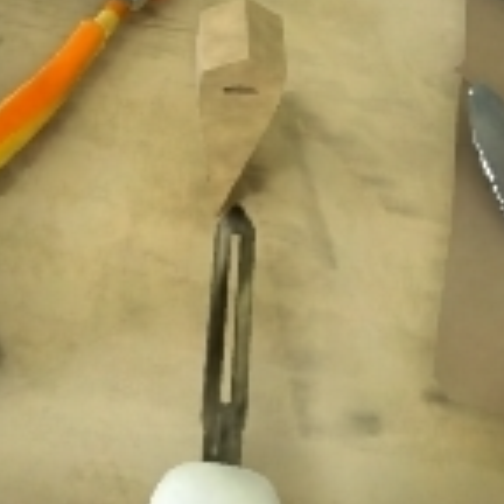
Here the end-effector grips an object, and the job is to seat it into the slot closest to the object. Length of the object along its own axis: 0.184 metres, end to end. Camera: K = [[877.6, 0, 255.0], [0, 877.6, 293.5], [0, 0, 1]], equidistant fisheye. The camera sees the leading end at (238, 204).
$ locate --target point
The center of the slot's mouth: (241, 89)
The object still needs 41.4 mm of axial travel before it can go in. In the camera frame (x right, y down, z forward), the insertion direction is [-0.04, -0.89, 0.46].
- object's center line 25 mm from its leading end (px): (230, 289)
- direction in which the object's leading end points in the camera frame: [0.06, -0.85, 0.52]
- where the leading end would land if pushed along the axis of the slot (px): (233, 78)
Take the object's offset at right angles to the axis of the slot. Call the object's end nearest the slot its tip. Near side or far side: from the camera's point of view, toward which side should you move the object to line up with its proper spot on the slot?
Far side
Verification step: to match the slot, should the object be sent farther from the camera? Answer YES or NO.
YES
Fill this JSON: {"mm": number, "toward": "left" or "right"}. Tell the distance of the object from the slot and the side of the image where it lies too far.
{"mm": 2, "toward": "left"}
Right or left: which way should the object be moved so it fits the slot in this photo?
right
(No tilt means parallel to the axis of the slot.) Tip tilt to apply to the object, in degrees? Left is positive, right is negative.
+6°
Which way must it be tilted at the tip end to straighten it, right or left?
left
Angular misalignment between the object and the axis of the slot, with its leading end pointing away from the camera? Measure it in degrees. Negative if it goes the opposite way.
5
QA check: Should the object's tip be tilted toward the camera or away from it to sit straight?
The tip should be tilted 5° toward the camera.
